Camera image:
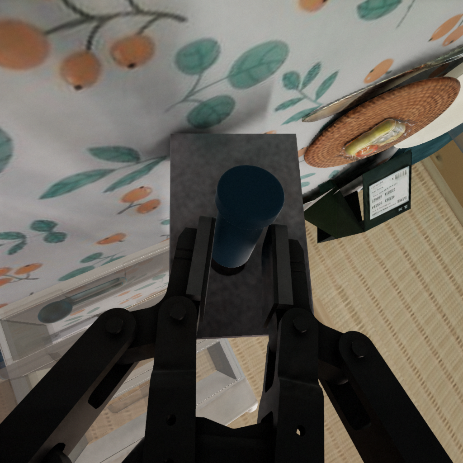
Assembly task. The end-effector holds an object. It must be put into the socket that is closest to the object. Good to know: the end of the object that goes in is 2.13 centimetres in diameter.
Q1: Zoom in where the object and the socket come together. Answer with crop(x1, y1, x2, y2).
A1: crop(140, 140, 300, 300)
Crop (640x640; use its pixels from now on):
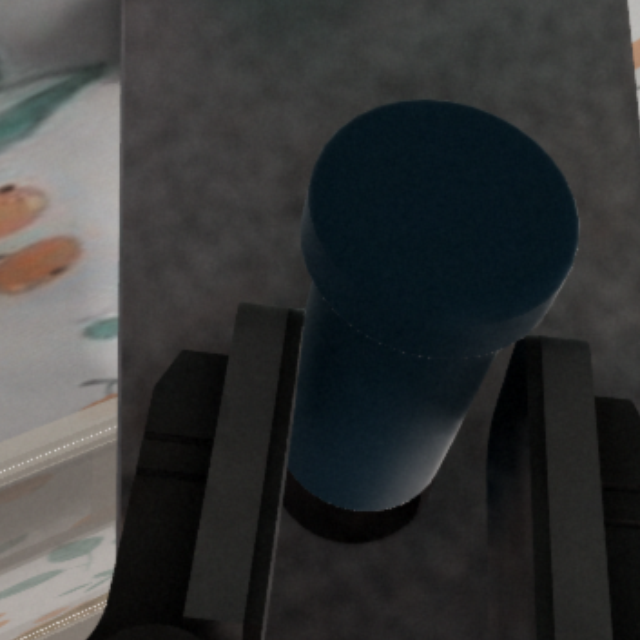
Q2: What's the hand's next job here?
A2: Tilt the object's back end 7 deg to the left and 16 deg toward the bottom of the picture, pivoting on its leading end. Then slide it straight in.
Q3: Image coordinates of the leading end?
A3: (360, 435)
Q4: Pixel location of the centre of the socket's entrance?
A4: (353, 459)
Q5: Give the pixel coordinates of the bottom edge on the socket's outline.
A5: (352, 543)
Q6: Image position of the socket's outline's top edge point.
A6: (353, 378)
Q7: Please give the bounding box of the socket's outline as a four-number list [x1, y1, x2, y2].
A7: [269, 378, 435, 543]
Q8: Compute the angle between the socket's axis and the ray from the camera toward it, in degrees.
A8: 11 deg
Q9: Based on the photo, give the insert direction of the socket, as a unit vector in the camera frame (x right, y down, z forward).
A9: [-0.06, 0.25, 0.97]
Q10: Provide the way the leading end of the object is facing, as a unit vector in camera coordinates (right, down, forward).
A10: [-0.18, 0.51, 0.84]
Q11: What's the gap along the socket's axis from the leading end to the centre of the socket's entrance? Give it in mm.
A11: Can't tell exactly from nearly end-on: roughly 4 to 23 mm. A look from the side would help.
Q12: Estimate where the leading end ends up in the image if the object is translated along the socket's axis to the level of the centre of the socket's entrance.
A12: (353, 457)
